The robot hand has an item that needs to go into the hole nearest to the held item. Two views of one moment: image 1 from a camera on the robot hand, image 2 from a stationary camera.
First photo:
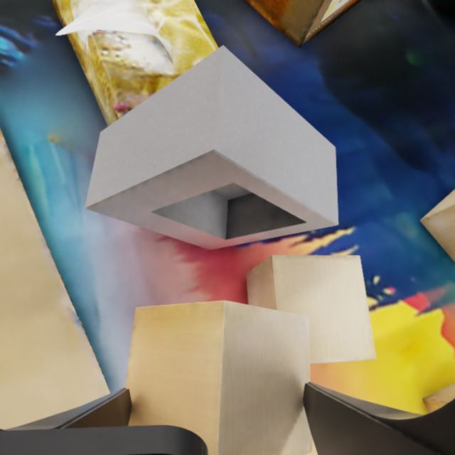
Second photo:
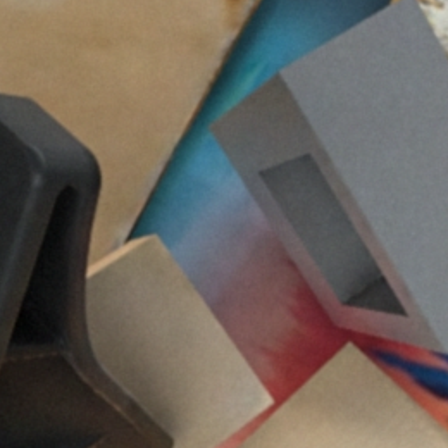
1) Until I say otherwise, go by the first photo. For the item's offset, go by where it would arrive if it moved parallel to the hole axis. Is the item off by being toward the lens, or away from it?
Toward the lens, 6.2 mm.
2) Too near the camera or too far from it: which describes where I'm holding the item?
Too near the camera.
